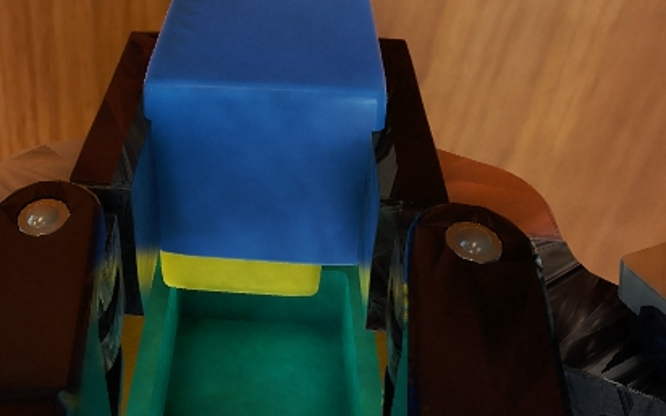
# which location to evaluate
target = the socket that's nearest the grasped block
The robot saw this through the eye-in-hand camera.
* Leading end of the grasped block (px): (262, 189)
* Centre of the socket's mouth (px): (257, 343)
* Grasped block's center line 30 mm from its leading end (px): (266, 26)
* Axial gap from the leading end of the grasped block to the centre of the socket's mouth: 33.6 mm
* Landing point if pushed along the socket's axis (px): (259, 328)
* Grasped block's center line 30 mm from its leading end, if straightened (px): (266, 24)
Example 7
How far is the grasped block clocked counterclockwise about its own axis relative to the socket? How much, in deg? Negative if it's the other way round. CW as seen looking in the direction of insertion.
-1
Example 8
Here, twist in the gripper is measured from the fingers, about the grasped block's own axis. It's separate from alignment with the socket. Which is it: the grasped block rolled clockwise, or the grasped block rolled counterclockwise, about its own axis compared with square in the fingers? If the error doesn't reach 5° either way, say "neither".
neither
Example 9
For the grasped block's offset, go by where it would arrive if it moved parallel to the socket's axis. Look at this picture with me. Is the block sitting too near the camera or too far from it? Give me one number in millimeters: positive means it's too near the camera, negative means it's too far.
-3.1 mm
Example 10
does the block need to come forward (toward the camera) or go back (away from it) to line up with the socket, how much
forward, 3.1 mm
